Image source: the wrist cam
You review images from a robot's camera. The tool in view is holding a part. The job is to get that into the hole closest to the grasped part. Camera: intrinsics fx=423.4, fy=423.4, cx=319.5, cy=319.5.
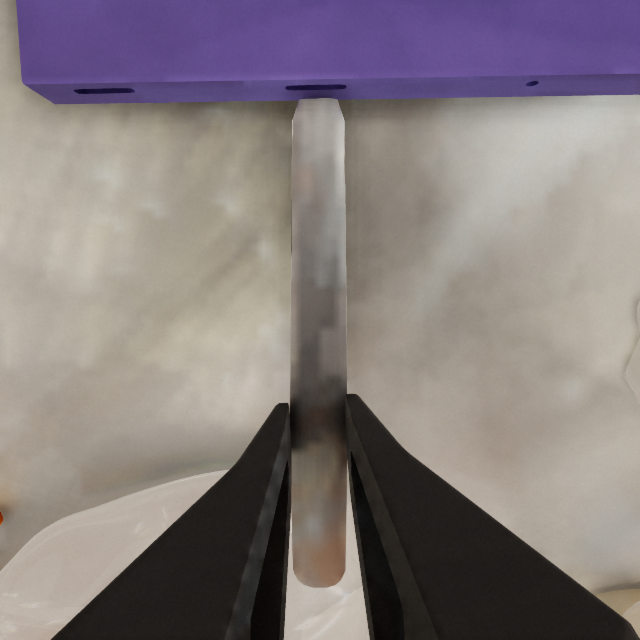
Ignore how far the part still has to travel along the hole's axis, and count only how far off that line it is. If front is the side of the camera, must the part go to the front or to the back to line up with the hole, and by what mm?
To the front, 4 mm.

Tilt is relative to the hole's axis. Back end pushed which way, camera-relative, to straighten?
Toward the camera.

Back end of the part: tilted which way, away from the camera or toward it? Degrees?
Away from the camera, 15°

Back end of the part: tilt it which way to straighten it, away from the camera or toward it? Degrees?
Toward the camera, 15°
